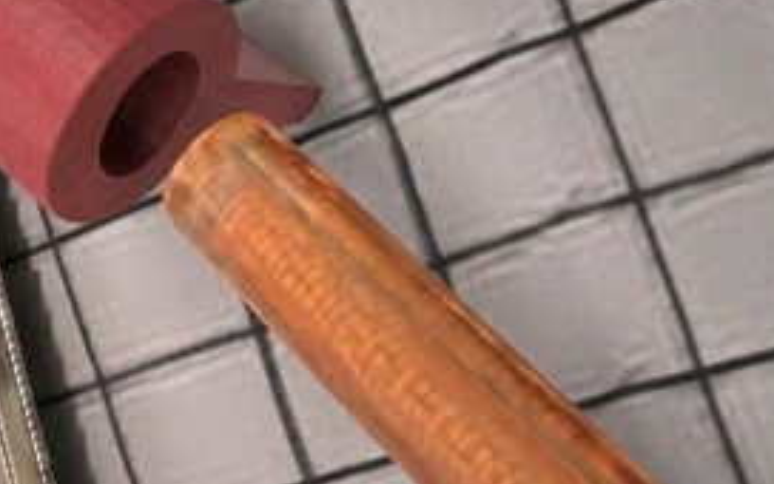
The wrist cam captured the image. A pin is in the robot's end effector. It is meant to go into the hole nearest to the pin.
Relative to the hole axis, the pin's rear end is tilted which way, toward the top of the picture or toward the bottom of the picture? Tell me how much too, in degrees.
down, 5°
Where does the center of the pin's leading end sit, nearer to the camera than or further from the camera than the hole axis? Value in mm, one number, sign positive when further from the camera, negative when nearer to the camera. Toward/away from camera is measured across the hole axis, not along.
0.0
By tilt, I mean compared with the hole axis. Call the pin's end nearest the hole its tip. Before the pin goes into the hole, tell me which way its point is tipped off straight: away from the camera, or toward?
Away
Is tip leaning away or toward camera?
away
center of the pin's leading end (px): (211, 164)
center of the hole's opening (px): (150, 115)
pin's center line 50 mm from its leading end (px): (410, 358)
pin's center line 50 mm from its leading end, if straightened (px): (434, 339)
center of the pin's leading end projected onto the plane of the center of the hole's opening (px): (149, 116)
